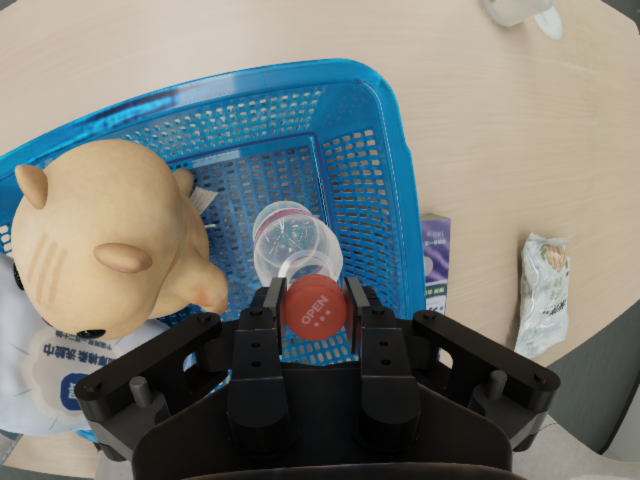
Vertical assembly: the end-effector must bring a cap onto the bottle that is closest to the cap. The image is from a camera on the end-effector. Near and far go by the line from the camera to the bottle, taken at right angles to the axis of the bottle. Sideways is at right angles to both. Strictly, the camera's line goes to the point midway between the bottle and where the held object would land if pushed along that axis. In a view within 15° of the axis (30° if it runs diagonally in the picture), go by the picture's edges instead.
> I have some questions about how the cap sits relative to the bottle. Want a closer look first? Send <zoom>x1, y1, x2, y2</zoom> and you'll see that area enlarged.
<zoom>250, 230, 380, 360</zoom>
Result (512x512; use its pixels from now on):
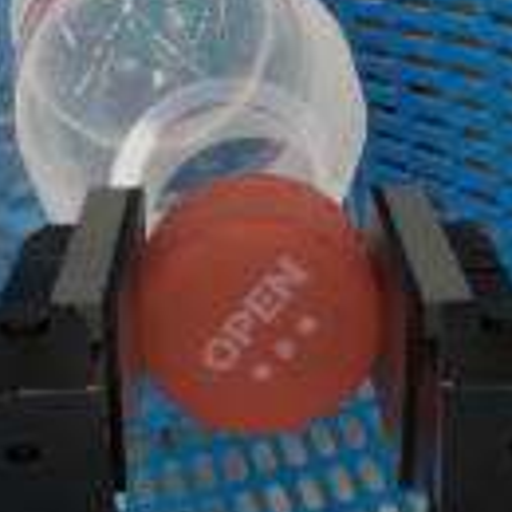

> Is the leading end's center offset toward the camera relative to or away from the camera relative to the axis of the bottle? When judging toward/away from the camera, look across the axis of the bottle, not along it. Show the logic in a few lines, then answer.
Leading end at (256, 283), bottle at (228, 194)
Gap along the axis ≈ 18.2 mm
Pushed straight on, it lands at (231, 231)
Its miss has a component of 35.3 px away from the camera
Scale that way ≈ 6.79 px/mm
Offset = 35.3 / 6.79 = 5.2 mm
=> Away

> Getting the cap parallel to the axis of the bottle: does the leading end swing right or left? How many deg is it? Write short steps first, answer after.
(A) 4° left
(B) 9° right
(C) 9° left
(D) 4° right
Leading end at (256, 283)
10 mm back along its center line: (257, 316)
If it were straight, that would be at (271, 317)
The difference has a component of 12.5 px left
At about 8.6 px/mm, that's 12.5 / 8.6 = 1.5 mm
Its tail end leans asin(1.5 / 10) = 9° that way, so its leading end points right
=> C
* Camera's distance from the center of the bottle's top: 17.2 cm
